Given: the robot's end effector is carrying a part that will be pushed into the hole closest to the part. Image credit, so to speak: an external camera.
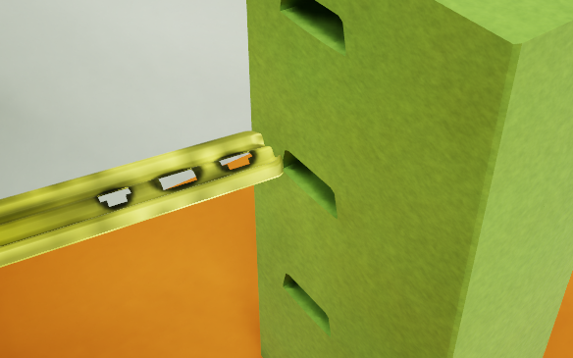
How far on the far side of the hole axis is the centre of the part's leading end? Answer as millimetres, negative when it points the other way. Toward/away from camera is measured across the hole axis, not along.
-9
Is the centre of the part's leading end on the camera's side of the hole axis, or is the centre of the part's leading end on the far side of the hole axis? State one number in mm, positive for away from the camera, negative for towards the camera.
-9
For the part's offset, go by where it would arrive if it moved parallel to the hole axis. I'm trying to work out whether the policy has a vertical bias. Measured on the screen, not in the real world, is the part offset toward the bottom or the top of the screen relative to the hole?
Top
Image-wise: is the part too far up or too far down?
Too far up
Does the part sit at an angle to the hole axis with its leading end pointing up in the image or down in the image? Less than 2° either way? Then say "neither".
down
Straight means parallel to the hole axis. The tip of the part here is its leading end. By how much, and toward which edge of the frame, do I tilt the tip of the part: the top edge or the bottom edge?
7° toward the top edge
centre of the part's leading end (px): (270, 148)
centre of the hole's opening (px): (308, 181)
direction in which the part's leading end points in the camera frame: [0.80, -0.25, 0.54]
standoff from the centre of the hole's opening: 9 mm
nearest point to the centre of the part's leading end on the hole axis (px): (272, 199)
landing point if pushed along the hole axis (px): (308, 131)
